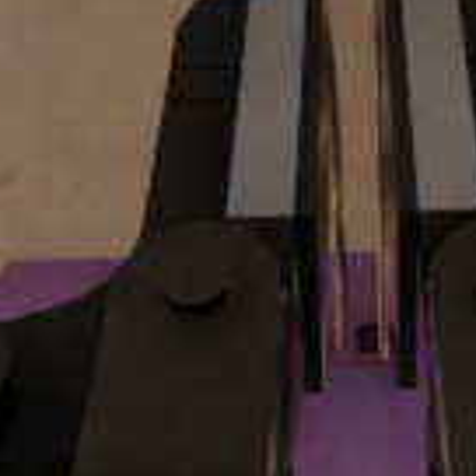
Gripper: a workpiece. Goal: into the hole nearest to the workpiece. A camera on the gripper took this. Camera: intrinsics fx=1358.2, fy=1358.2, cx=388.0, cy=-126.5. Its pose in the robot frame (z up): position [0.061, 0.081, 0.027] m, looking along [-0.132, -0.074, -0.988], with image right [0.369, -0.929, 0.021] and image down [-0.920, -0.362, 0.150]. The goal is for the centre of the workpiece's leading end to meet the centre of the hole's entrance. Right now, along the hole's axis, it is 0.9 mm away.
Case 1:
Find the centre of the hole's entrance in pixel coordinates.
(389, 337)

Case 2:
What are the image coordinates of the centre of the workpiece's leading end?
(363, 351)

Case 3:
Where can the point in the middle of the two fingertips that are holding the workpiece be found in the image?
(354, 52)

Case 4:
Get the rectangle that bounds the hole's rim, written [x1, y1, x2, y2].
[353, 322, 427, 353]

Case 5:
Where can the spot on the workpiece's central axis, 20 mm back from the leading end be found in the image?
(353, 169)

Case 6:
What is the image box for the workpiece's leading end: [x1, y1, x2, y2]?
[337, 340, 389, 361]

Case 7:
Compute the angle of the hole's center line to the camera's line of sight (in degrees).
62.5°

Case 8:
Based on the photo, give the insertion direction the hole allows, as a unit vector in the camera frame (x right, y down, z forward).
[0.03, 0.99, 0.15]

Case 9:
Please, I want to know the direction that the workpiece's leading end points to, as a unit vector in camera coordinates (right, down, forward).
[0.05, 0.99, 0.13]

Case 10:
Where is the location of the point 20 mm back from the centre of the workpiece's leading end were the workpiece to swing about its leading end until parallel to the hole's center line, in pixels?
(356, 171)

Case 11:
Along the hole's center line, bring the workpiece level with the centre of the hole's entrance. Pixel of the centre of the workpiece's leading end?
(363, 359)

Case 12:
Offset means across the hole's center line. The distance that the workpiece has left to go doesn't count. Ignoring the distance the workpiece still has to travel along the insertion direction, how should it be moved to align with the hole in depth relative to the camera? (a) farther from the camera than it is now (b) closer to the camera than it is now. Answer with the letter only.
a

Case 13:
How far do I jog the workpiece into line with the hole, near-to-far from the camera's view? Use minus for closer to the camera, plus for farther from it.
+4.5 mm

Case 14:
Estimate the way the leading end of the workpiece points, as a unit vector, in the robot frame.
[-0.91, -0.41, 0.02]

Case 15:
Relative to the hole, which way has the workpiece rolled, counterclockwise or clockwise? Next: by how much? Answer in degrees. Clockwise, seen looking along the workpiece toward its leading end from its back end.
Unclear from this view: probably between 5.0° clockwise and 24.0° counterclockwise. I'd look again from closer, or from another side.

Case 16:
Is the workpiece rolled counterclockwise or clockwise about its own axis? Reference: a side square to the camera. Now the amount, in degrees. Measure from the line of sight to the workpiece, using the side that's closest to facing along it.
Can't tell exactly from this view: somewhere between 8.0° clockwise and 21.0° counterclockwise. I'd look again from closer, or from another side.

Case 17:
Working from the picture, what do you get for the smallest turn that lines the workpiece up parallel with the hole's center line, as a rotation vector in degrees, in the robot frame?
[1, -1, -1]

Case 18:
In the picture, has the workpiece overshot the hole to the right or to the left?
It has overshot to the left.

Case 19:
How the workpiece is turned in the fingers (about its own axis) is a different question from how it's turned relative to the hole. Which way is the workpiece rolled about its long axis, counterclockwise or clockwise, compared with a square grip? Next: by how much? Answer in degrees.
Can't tell exactly from this view: somewhere between 21.0° clockwise and 8.0° counterclockwise. I'd look again from closer, or from another side.
